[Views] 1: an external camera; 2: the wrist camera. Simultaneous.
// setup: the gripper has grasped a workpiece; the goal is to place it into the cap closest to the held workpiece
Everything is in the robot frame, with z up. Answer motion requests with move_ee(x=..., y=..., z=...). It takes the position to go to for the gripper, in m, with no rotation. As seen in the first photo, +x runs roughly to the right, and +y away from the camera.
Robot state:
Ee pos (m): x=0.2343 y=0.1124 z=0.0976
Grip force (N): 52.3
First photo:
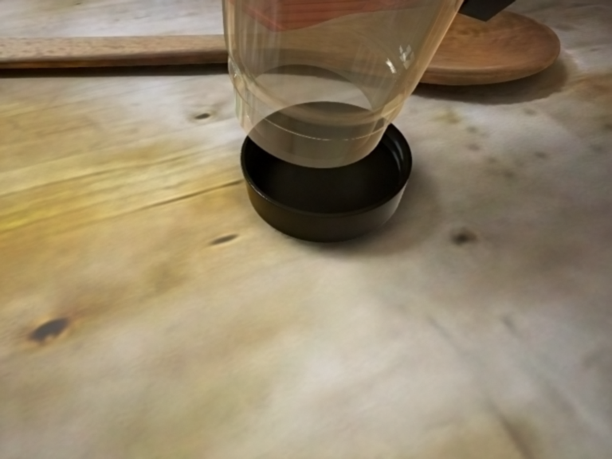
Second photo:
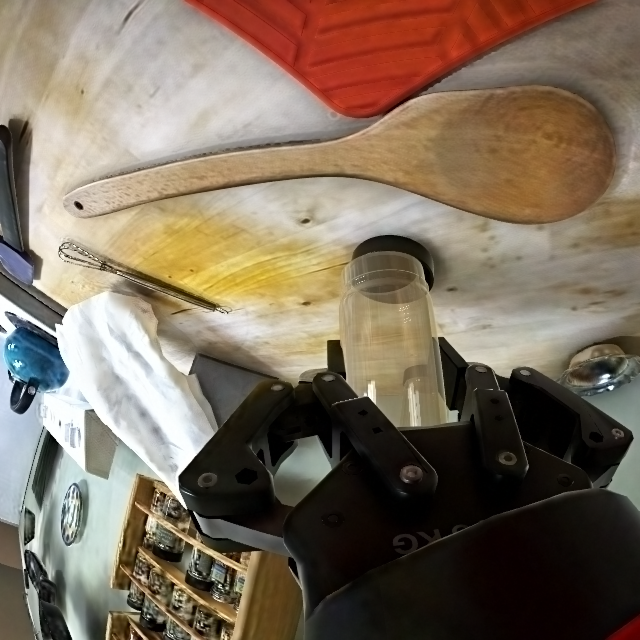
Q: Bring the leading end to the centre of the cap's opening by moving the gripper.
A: move_ee(x=0.2382, y=0.1009, z=0.0915)

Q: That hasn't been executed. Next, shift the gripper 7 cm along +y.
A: move_ee(x=0.2343, y=0.1824, z=0.0976)
